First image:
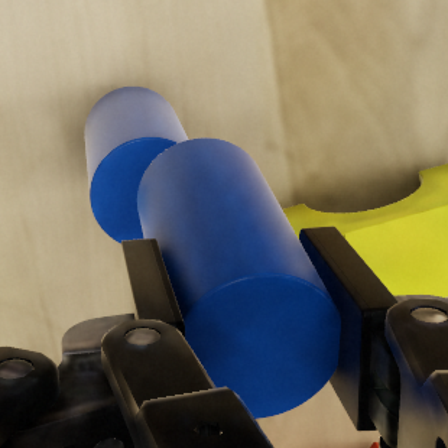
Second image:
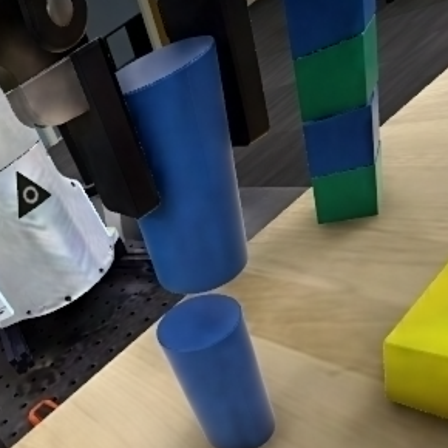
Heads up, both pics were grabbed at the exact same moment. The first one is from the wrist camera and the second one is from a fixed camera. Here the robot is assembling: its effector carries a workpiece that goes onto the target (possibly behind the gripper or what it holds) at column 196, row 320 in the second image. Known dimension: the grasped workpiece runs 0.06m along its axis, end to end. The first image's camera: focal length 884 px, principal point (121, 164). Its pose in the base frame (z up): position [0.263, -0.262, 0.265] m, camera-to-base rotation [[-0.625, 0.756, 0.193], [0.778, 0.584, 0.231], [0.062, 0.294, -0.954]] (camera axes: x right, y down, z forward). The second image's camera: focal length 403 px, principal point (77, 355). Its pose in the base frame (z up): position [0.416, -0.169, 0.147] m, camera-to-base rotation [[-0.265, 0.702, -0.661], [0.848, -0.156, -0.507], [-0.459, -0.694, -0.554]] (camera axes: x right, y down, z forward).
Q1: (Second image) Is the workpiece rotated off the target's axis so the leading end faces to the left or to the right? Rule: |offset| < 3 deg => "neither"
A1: Left

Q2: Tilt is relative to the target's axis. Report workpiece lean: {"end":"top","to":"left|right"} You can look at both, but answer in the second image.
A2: {"end":"top","to":"right"}

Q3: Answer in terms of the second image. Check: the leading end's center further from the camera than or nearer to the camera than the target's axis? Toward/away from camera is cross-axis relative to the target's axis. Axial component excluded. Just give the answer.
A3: Further

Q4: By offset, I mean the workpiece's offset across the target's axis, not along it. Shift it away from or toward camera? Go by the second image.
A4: Toward

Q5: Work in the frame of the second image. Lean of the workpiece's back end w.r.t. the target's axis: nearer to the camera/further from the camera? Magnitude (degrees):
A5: 5 deg nearer

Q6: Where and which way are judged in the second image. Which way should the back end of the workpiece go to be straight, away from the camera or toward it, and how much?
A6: Away from the camera, 5 degrees.
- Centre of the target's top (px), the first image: (149, 195)
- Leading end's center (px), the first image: (200, 196)
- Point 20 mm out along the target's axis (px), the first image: (157, 224)
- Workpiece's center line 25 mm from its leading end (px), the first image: (220, 249)
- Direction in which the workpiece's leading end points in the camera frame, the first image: [-0.08, -0.40, 0.91]
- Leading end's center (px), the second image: (201, 265)
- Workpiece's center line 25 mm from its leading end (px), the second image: (183, 197)
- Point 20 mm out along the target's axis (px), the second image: (178, 273)
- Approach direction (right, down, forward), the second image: [0.46, 0.69, 0.55]
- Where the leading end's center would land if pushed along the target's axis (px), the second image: (213, 299)
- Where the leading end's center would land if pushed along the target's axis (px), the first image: (191, 176)

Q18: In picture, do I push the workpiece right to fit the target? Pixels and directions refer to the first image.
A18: No

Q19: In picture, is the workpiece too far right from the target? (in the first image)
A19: Yes
